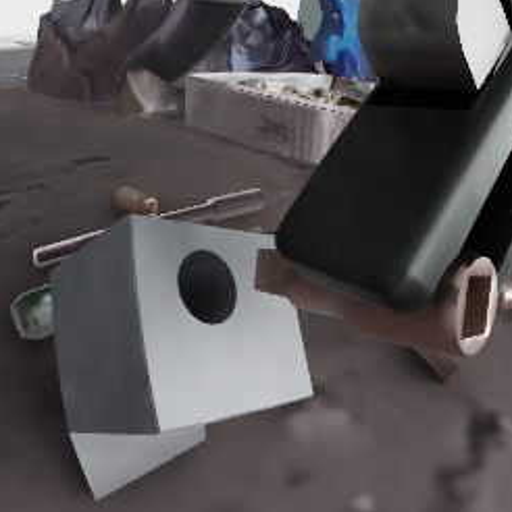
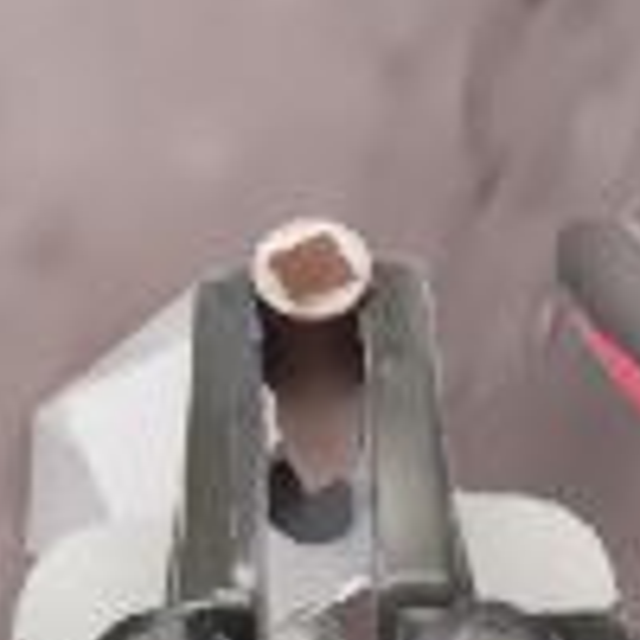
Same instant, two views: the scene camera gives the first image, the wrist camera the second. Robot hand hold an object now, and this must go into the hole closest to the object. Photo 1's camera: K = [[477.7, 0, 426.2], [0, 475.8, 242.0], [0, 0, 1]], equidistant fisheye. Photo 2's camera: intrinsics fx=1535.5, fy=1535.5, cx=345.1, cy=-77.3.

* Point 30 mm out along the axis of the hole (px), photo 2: [336, 443]
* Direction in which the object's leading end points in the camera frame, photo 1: [-0.86, -0.09, 0.50]
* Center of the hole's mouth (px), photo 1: [208, 286]
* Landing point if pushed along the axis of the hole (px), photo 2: [311, 479]
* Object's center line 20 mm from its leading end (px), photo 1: [375, 289]
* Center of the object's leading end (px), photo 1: [269, 269]
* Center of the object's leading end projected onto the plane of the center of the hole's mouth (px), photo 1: [209, 291]
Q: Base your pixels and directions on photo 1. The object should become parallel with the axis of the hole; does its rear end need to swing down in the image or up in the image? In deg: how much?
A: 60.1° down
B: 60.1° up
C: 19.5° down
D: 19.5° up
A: D
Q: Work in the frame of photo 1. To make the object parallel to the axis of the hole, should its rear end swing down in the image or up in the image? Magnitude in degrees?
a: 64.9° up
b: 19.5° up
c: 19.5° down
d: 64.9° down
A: b
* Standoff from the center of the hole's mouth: 14.9 mm
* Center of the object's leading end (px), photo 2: [320, 459]
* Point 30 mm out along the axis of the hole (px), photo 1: [348, 235]
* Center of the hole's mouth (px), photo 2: [315, 485]
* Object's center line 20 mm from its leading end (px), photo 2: [315, 353]
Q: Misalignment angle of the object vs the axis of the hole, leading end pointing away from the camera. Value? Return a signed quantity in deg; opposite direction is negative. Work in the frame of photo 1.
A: 11.3
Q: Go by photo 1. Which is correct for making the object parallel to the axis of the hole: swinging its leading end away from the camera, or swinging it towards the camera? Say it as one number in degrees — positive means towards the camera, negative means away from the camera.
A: 11.3
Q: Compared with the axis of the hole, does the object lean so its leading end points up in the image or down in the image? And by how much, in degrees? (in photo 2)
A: 21.7° down
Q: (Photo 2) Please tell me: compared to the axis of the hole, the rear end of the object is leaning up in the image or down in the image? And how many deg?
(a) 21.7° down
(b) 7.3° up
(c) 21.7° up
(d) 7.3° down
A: c
